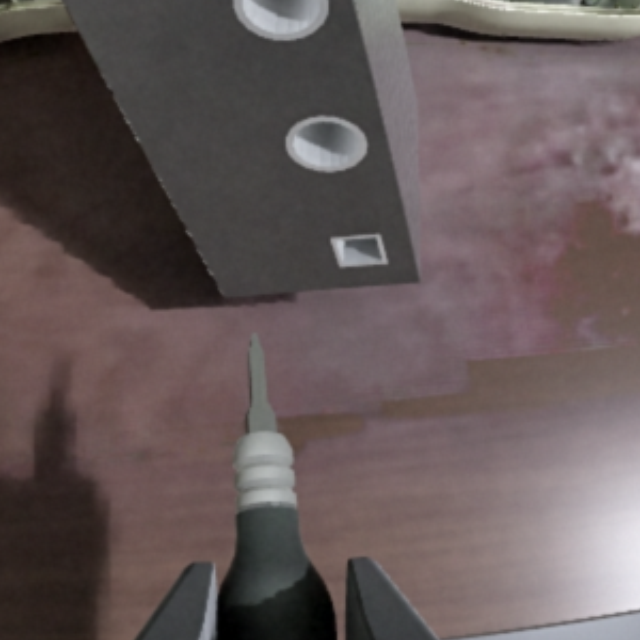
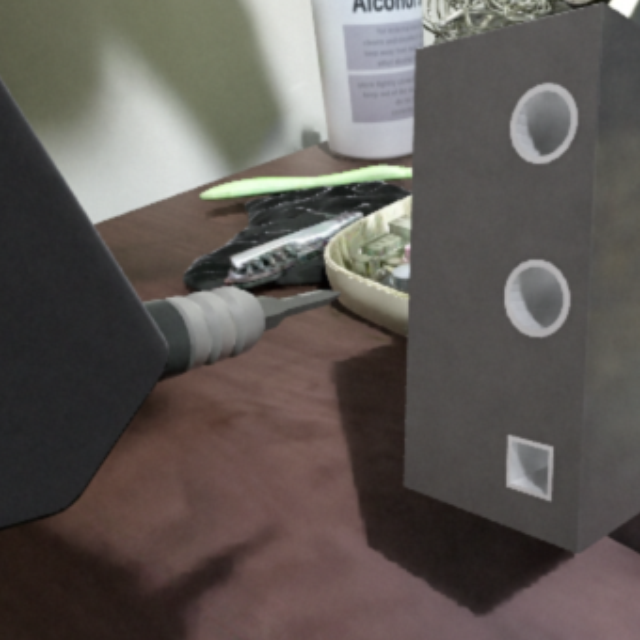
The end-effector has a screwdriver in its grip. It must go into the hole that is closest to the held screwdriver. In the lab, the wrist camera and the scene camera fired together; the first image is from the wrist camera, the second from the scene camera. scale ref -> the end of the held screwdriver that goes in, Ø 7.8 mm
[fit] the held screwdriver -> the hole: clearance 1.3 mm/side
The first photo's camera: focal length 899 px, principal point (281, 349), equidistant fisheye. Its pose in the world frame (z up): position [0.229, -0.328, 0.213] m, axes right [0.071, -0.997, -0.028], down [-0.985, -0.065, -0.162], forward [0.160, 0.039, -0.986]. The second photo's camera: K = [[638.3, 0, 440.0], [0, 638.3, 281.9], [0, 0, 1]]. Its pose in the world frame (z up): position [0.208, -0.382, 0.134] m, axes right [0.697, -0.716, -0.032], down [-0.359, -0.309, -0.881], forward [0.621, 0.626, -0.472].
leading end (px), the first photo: (254, 333)
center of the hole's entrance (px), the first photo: (326, 144)
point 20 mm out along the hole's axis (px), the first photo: (319, 246)
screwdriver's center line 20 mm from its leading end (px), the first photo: (264, 476)
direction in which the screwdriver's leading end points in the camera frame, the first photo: [-0.07, -0.91, 0.41]
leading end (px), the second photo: (339, 293)
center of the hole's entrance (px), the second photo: (535, 298)
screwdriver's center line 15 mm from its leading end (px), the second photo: (247, 317)
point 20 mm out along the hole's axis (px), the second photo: (457, 304)
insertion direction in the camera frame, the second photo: [0.66, -0.03, 0.75]
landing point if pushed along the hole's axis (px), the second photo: (497, 285)
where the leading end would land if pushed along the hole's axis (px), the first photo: (275, 143)
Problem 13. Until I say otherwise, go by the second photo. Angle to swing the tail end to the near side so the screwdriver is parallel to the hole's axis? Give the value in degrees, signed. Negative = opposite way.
-6
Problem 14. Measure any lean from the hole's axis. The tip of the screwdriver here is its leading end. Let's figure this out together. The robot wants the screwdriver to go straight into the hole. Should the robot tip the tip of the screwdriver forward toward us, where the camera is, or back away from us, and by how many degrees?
Forward toward us, 6 degrees.
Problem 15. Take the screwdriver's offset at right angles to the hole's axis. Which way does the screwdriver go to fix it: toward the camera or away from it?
Toward the camera, 8 mm.
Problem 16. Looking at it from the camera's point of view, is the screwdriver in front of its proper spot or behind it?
behind
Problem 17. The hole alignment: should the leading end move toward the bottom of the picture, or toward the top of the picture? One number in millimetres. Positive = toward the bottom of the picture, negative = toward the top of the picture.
3
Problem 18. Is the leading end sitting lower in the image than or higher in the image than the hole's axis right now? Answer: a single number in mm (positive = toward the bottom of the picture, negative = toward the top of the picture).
-3
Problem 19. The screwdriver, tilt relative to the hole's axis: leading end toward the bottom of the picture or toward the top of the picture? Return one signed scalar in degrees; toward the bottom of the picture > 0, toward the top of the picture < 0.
-9
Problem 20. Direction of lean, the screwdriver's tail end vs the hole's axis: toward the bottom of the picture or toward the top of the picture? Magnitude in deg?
9 degrees down
